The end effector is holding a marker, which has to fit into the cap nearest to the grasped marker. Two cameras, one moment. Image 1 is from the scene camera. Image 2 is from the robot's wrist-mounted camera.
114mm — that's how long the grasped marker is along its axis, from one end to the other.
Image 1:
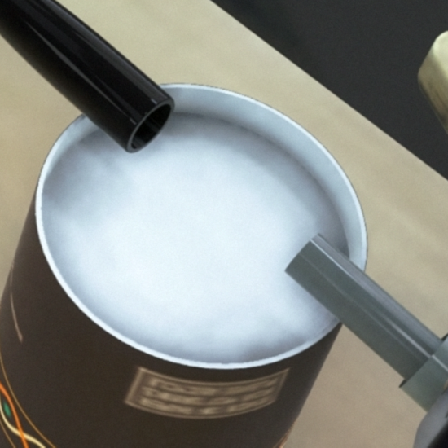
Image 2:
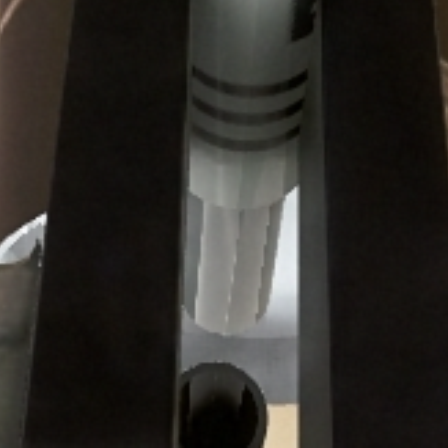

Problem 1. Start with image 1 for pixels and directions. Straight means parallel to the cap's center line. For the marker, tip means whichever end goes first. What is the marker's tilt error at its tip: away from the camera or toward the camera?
The tip is off by 2.0° toward the camera.
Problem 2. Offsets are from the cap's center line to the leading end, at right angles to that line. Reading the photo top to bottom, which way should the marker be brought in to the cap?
Toward the bottom
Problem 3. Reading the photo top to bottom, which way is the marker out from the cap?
Toward the top
